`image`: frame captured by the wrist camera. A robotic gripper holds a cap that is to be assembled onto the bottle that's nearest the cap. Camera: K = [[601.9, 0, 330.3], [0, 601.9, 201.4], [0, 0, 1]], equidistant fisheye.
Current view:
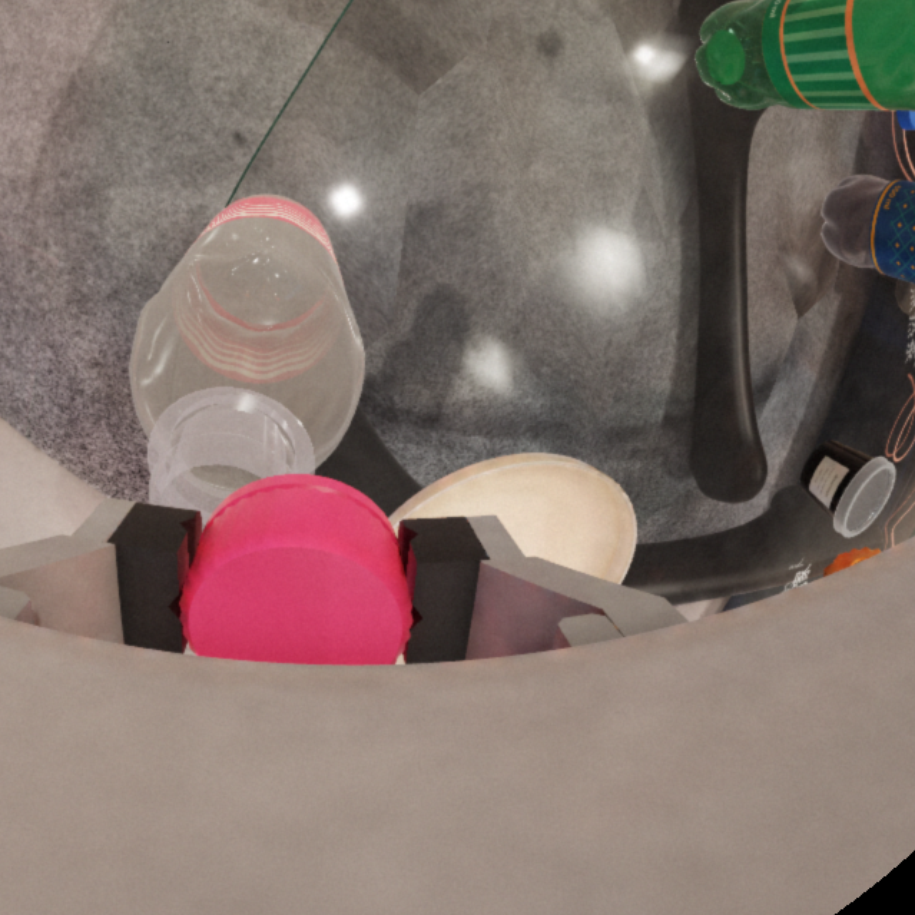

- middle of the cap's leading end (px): [299, 562]
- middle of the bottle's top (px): [221, 516]
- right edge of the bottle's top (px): [297, 522]
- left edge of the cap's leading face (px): [199, 550]
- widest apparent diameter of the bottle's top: 151 px
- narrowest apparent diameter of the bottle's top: 113 px
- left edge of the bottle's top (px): [147, 507]
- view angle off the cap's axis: 31°
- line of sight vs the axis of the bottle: 38°
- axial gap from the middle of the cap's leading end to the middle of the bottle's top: 11.0 mm
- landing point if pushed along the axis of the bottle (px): [297, 521]
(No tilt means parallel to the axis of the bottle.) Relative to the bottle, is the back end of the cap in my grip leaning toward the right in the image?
No
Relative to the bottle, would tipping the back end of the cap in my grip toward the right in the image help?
Yes
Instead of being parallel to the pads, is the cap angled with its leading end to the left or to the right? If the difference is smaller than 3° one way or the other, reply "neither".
neither
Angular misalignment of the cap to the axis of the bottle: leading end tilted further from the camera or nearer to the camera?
further
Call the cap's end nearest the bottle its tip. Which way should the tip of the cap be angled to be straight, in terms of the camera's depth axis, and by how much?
Toward the camera, 11°
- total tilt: 11°
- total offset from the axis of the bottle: 12.9 mm
